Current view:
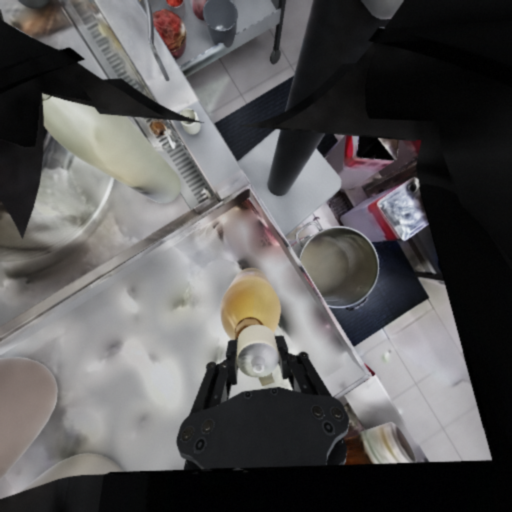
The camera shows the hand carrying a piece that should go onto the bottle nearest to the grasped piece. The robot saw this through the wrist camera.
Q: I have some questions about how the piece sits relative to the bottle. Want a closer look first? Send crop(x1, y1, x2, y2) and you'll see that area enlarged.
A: crop(210, 290, 310, 390)
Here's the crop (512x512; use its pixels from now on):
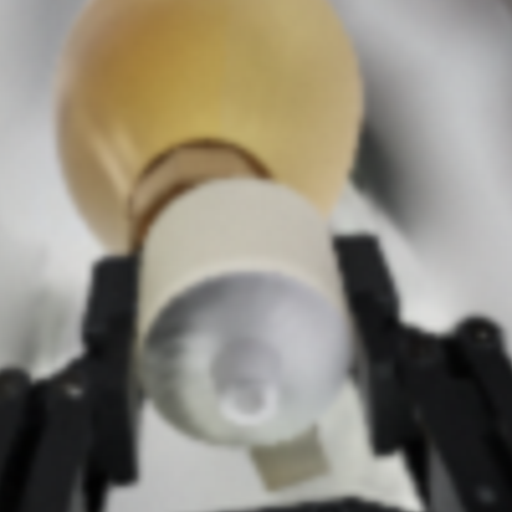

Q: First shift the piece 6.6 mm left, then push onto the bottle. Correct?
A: Not yet. Swing the piece's back end 11° towards the camera, pivoting on its leading end. Then make that move, and guide it straight on.

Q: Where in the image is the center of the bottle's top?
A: (203,250)

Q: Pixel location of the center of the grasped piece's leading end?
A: (238,259)

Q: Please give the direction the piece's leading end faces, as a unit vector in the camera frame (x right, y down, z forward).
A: [-0.05, -0.21, 0.98]

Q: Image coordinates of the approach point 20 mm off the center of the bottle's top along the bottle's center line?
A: (203,310)

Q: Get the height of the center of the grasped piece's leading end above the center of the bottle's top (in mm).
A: 4.5

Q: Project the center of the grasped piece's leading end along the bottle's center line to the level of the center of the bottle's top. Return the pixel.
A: (237,247)
